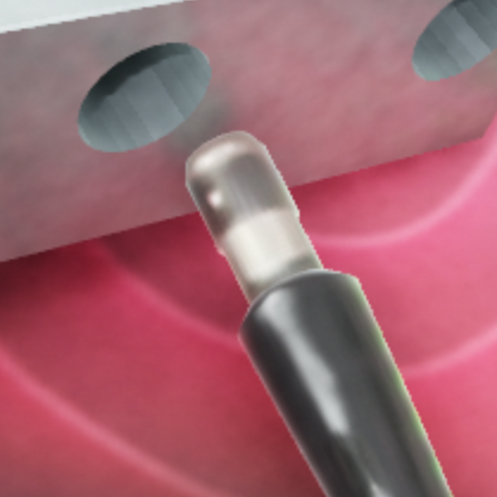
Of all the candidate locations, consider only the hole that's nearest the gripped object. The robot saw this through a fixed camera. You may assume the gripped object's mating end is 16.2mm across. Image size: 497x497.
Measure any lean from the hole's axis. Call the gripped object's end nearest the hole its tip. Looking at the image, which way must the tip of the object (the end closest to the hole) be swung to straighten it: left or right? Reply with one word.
left
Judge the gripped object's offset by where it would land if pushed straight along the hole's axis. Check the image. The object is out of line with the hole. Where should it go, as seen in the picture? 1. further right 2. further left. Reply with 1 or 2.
2
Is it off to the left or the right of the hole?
right
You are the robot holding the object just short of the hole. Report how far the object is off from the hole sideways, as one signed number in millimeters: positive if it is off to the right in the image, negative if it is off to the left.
+4 mm
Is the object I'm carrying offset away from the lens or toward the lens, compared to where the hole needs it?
It's offset away from the lens.
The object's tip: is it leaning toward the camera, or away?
toward
